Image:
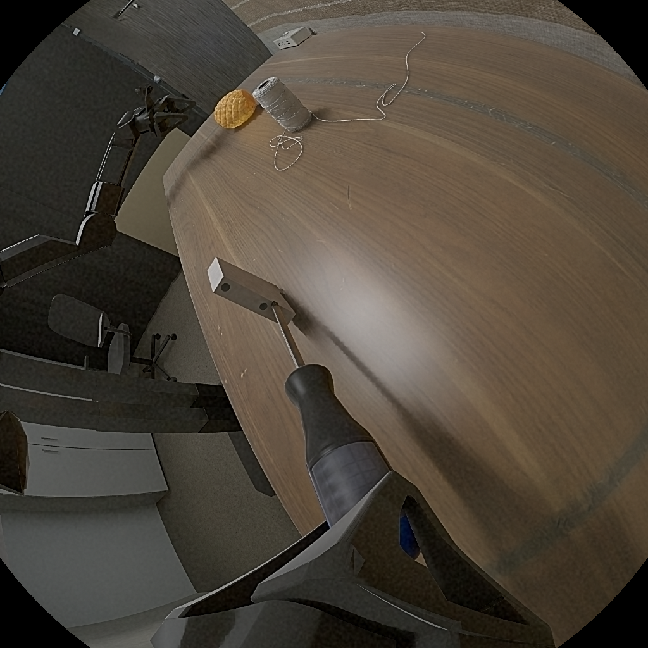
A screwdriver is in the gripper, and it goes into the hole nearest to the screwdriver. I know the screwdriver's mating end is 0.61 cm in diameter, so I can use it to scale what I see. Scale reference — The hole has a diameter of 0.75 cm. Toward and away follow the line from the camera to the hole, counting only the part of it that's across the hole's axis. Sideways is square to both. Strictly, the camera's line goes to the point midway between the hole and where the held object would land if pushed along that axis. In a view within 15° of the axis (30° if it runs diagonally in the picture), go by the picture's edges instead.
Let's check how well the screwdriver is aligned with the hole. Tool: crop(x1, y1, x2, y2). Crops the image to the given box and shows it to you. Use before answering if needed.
crop(230, 250, 330, 350)
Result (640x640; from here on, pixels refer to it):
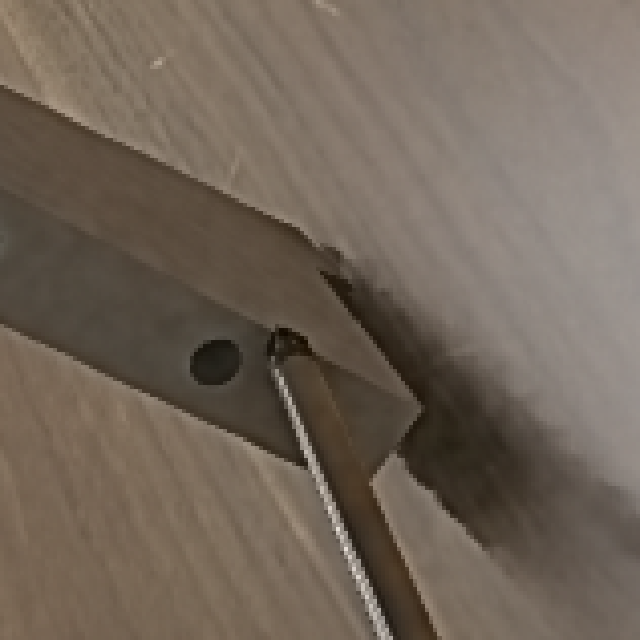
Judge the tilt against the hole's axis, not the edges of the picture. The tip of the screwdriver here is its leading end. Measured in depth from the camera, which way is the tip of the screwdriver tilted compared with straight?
Away from the camera
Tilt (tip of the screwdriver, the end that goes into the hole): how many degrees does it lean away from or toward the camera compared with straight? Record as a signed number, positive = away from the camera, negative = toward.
6°
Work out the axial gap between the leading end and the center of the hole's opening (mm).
0.4 mm
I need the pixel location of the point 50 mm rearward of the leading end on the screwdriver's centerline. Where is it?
(354, 515)
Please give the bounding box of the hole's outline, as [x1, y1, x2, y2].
[190, 338, 241, 385]
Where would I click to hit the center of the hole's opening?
(215, 362)
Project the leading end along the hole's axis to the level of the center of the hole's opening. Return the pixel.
(278, 329)
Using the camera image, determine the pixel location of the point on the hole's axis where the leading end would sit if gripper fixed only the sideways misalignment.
(216, 363)
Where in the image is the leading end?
(279, 330)
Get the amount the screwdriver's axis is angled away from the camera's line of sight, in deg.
27°
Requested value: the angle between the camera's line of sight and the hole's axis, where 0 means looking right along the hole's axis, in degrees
33°
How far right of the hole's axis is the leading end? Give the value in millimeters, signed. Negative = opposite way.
+9.8
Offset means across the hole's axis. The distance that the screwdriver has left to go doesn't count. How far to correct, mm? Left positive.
9.8 mm
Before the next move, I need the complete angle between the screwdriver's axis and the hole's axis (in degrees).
8°
